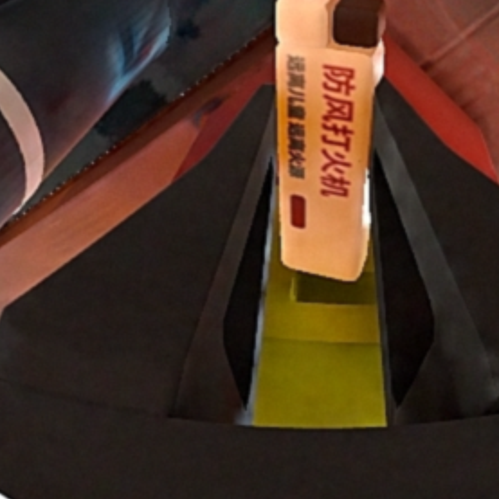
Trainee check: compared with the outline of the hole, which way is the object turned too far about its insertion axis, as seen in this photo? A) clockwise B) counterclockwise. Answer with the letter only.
A
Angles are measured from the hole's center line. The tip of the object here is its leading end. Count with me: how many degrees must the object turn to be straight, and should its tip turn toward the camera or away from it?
5 degrees, toward the camera.
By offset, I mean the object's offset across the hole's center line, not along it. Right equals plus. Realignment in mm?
3.0 mm
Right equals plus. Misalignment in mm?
-3.0 mm
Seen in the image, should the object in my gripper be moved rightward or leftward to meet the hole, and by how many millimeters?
Rightward, 3.0 mm
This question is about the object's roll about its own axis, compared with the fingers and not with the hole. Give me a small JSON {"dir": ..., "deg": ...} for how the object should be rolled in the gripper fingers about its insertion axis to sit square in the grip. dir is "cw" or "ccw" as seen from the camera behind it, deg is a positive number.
{"dir": "ccw", "deg": 17}
